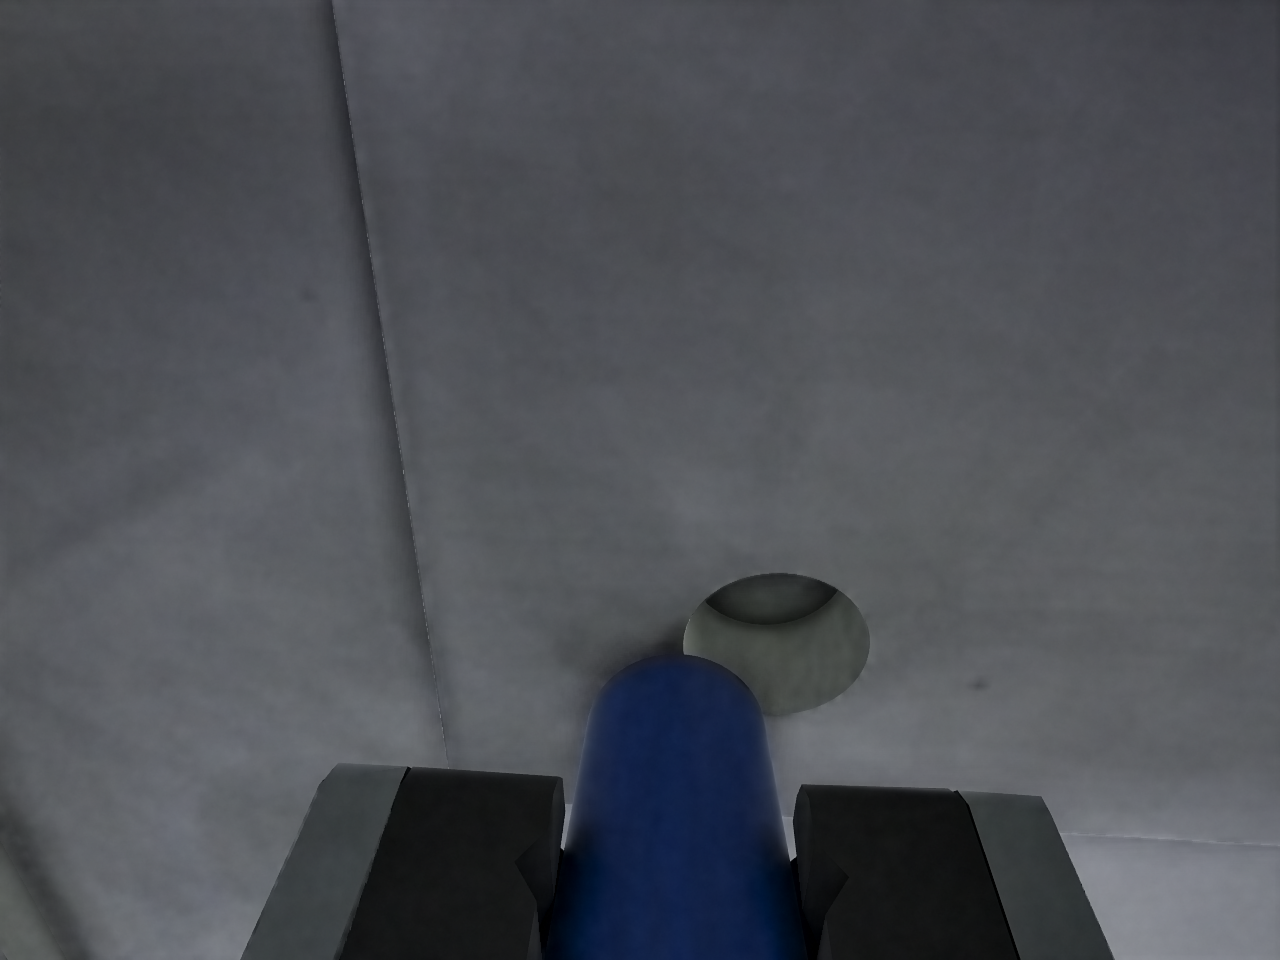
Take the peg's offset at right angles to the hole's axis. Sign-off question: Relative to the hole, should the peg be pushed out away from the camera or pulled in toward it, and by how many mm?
In toward the camera, 4.8 mm
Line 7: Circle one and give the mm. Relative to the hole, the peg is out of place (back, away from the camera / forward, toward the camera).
Back, away from the camera, 4.8 mm
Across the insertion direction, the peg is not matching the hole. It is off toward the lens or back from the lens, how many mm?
Back from the lens, 4.8 mm.
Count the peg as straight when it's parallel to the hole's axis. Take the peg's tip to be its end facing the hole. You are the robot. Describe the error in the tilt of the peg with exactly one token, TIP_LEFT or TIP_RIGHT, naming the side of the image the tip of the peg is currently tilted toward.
TIP_LEFT
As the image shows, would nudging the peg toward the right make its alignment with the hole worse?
No
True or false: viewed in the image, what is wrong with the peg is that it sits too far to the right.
False
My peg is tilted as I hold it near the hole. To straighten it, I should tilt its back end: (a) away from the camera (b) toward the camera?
a
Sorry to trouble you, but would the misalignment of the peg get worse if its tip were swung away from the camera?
Yes
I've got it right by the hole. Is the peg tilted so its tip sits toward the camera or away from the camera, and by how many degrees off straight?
Tip away from the camera, 15.1°
